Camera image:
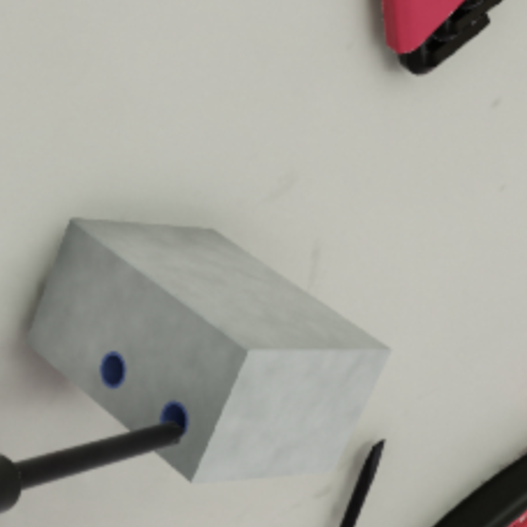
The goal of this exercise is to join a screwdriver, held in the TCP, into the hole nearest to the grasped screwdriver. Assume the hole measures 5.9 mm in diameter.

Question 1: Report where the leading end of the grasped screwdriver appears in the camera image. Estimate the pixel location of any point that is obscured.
(181, 430)
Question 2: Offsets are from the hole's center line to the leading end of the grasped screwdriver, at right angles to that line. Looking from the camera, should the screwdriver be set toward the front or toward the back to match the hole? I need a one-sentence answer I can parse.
It should be set toward the back.
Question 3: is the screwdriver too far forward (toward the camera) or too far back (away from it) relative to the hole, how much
too far forward, 6 mm
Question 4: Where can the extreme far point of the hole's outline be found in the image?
(162, 420)
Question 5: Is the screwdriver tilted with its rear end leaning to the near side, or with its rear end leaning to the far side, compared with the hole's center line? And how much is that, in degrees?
near side, 19°
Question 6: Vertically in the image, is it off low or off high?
Low
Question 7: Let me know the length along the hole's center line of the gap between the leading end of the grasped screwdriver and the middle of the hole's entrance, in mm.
4 mm
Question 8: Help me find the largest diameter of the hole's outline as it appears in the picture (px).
31 px
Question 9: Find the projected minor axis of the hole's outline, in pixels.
23 px
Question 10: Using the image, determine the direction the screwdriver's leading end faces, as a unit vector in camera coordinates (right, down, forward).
[0.49, -0.15, 0.86]
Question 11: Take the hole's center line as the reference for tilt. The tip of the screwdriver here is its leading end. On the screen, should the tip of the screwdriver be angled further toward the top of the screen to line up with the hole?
No
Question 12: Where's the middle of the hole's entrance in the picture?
(174, 420)
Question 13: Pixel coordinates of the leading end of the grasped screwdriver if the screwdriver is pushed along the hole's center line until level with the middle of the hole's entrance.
(196, 429)
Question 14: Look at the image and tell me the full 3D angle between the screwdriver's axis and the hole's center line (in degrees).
20°
